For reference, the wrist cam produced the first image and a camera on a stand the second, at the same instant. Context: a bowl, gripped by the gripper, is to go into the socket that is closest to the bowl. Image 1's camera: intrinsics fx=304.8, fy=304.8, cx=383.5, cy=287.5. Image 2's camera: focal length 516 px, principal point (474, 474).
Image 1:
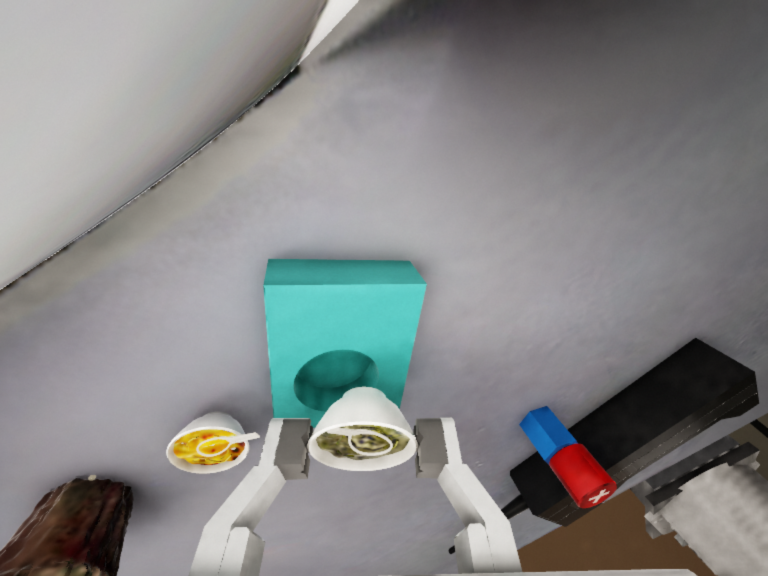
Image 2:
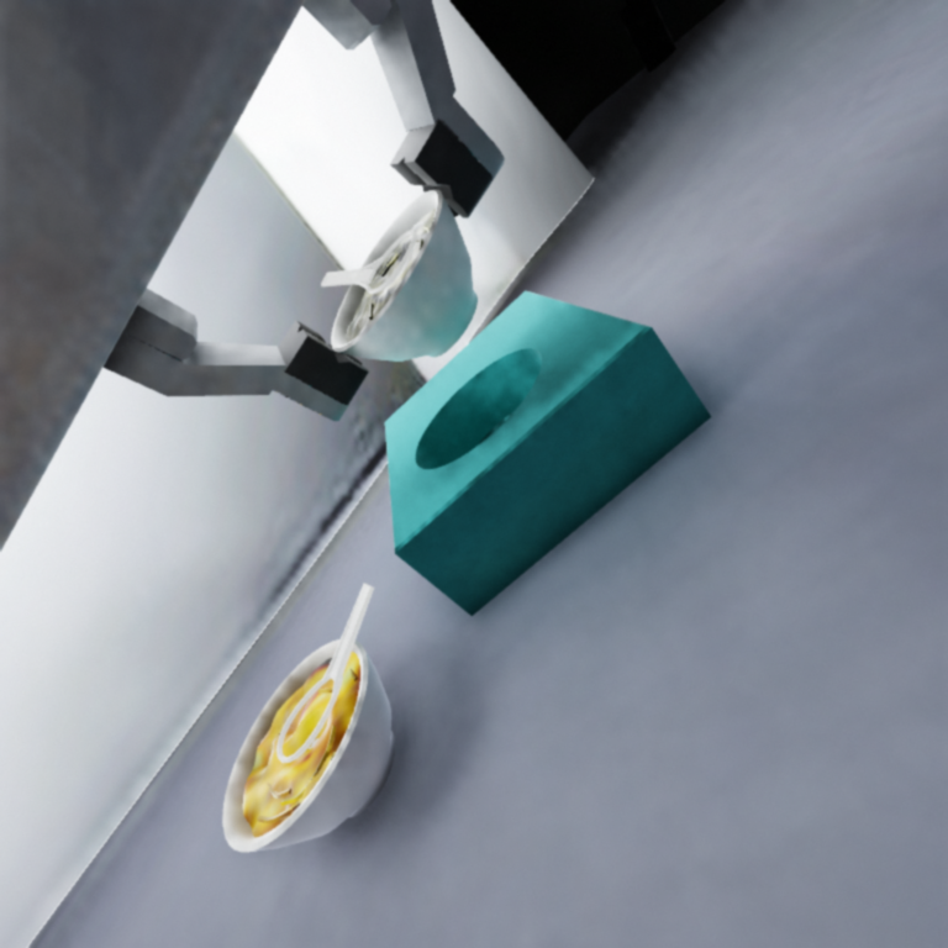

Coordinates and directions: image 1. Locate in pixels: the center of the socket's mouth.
(337, 382)
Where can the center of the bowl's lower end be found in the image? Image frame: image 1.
(364, 399)
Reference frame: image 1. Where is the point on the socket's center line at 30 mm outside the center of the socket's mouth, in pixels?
(345, 436)
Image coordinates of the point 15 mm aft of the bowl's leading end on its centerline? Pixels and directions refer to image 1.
(363, 432)
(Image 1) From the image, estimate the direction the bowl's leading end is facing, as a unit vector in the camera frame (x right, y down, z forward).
[-0.02, -0.64, 0.77]
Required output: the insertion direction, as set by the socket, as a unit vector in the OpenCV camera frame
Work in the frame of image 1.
[-0.24, -0.49, 0.84]
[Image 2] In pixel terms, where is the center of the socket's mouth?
(475, 406)
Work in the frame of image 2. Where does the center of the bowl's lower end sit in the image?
(451, 324)
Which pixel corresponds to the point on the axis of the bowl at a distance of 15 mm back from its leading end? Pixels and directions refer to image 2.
(404, 288)
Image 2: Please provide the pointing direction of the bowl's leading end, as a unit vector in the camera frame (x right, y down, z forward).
[0.73, 0.42, 0.53]
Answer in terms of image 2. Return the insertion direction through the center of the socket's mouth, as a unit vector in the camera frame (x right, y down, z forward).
[0.65, 0.64, 0.41]
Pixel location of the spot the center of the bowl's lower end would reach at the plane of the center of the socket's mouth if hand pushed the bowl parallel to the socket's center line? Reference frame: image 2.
(496, 375)
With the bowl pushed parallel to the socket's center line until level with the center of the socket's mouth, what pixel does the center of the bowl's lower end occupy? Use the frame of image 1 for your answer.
(357, 370)
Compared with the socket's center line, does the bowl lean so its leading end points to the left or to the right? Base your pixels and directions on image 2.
right
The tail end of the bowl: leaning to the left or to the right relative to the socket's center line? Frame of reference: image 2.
left
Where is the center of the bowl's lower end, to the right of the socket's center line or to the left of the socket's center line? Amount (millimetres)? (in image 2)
right, 10 mm
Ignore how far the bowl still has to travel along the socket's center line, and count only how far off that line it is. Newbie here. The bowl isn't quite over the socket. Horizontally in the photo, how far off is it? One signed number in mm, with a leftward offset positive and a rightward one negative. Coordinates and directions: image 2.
-10 mm
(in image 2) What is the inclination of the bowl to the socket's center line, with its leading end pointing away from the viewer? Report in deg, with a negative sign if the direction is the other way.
10
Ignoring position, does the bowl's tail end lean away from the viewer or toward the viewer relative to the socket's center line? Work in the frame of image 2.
toward
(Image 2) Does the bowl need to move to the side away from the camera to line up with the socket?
No
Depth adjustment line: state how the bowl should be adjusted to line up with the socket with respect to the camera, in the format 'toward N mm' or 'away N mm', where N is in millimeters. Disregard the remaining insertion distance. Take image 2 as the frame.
toward 7 mm
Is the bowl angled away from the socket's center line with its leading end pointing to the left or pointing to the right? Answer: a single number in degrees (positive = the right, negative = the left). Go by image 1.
13
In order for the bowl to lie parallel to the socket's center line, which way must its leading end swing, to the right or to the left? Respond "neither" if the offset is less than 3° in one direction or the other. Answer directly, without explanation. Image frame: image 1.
left
